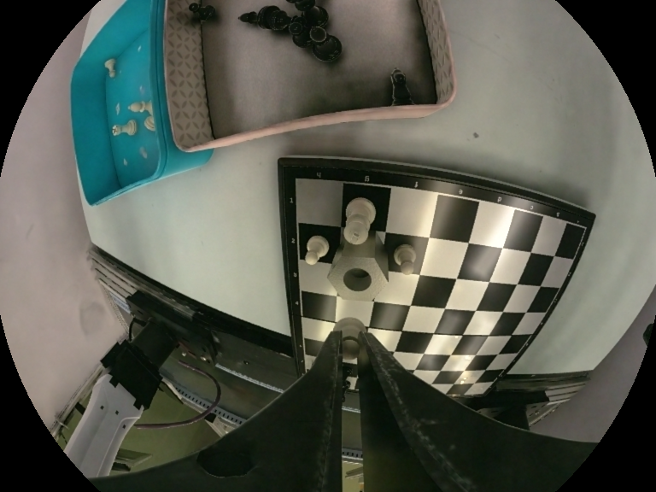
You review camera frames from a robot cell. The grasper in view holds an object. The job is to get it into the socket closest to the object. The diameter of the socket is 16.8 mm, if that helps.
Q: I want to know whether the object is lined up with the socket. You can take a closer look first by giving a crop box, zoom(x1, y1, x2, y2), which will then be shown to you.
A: zoom(270, 240, 440, 410)
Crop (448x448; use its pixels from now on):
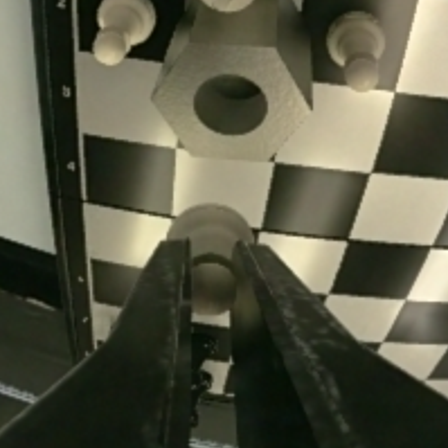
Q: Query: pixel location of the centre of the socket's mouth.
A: (230, 106)
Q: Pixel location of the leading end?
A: (209, 242)
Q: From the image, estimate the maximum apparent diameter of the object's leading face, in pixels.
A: 88
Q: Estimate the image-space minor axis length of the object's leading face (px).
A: 80
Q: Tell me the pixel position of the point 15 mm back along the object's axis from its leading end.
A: (209, 276)
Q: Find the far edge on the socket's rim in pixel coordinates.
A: (225, 135)
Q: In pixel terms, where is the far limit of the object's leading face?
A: (203, 281)
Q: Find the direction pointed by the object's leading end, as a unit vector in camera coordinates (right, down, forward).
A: [0.09, 0.00, 1.00]
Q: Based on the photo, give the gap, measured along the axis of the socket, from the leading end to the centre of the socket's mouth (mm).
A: 37
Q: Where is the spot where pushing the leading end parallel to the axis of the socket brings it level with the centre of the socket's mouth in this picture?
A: (230, 123)
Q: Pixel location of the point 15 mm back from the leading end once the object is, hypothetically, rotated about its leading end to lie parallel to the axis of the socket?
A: (197, 308)
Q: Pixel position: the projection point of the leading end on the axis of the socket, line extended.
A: (208, 224)
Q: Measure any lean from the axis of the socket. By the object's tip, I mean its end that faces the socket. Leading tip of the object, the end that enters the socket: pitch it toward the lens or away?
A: Toward the lens
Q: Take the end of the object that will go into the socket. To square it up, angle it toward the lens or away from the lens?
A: Toward the lens
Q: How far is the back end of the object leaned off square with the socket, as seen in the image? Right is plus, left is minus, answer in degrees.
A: 4°
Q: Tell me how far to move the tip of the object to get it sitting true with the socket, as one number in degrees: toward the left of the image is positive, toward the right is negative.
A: -4°
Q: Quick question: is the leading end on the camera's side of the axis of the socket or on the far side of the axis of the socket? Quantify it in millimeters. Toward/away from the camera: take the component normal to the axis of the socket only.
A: 5 mm to the far side
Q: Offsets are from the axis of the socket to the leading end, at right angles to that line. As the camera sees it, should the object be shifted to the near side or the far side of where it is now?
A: the near side
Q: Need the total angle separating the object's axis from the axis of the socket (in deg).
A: 28
